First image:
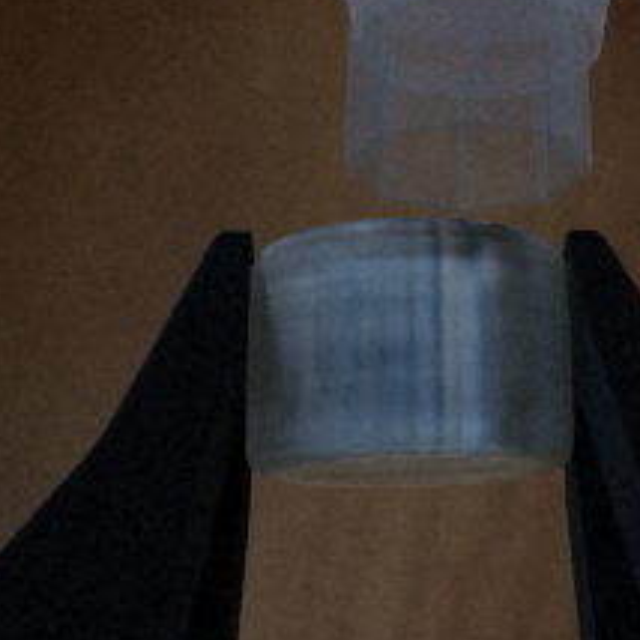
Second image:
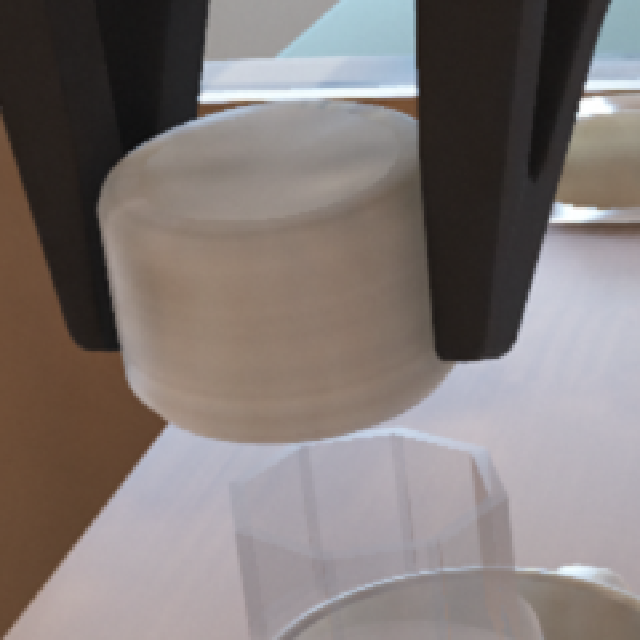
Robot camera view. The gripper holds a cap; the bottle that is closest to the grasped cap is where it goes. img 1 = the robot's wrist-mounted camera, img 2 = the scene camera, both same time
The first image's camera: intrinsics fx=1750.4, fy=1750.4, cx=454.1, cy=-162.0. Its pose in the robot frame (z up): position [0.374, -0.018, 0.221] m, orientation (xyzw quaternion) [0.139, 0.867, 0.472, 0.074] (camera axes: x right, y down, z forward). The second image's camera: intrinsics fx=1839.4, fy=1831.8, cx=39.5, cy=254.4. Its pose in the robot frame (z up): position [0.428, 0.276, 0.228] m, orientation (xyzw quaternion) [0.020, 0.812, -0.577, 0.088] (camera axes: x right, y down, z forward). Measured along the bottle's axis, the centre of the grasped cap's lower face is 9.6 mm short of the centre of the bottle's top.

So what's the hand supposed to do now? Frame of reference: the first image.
Swing the cap's rear end 7° closer to the camera, pivoting on its leading end. Move the cap 5.7 mm right and 4.5 mm farther from the camera. Then push it straight on.
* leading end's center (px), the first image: [407, 249]
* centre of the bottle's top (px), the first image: [468, 170]
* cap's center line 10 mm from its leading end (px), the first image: [409, 362]
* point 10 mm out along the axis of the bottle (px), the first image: [469, 270]
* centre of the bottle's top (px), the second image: [362, 489]
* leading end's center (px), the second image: [297, 363]
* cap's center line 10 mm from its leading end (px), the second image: [281, 261]
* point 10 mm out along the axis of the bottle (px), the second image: [349, 381]
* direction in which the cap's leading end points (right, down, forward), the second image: [0.19, 0.88, 0.43]
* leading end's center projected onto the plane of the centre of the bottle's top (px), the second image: [310, 463]
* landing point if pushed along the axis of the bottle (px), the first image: [408, 151]
